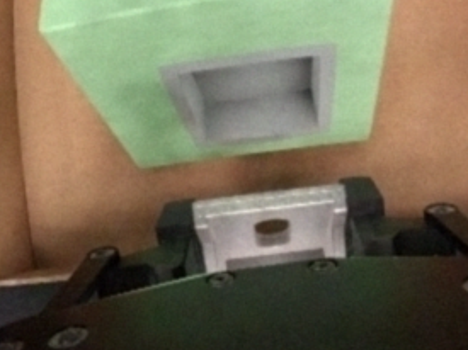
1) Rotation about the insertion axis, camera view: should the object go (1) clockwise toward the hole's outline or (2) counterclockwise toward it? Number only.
2
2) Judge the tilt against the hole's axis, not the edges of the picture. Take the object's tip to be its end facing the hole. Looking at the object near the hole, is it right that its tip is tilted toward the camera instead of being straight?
No
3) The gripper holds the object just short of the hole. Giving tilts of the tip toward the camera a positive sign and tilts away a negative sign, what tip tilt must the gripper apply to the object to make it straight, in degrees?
+2.3°
